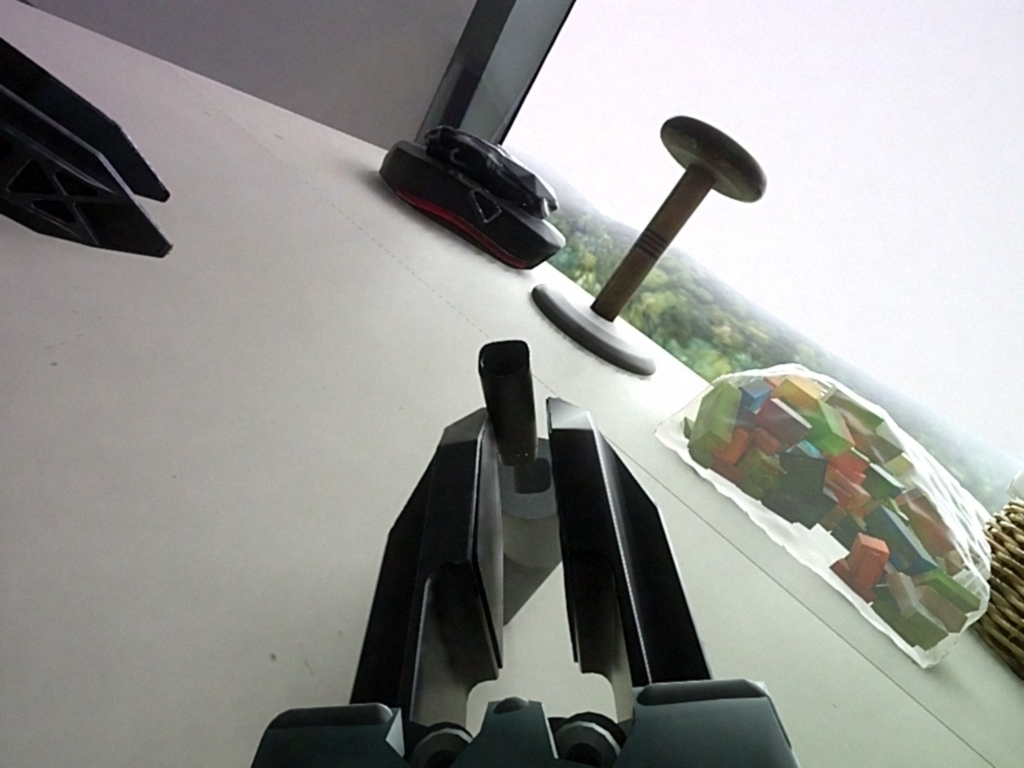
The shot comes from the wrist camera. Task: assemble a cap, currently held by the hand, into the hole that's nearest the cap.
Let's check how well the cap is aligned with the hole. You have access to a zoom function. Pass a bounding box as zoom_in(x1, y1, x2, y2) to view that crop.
zoom_in(390, 320, 650, 580)
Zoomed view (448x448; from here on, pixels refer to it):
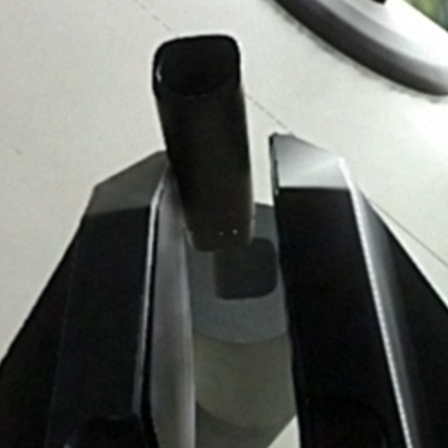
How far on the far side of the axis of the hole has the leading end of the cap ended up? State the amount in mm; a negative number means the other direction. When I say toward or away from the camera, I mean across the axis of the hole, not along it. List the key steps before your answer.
Leading end at [221, 224], hole at [243, 267]
Gap along the axis ≈ 17.2 mm
Pushed straight in, it lands at [228, 284]
Its miss has a component of 15.5 px towards the camera
Scale that way ≈ 5.44 px/mm
Offset = 15.5 / 5.44 = 2.8 mm
Final answer: -2.8
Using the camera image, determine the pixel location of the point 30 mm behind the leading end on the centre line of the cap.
[200, 84]
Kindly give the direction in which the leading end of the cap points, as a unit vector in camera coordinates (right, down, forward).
[0.09, 0.65, 0.75]
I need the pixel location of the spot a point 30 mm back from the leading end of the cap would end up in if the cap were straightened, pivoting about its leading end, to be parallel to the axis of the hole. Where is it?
[202, 81]
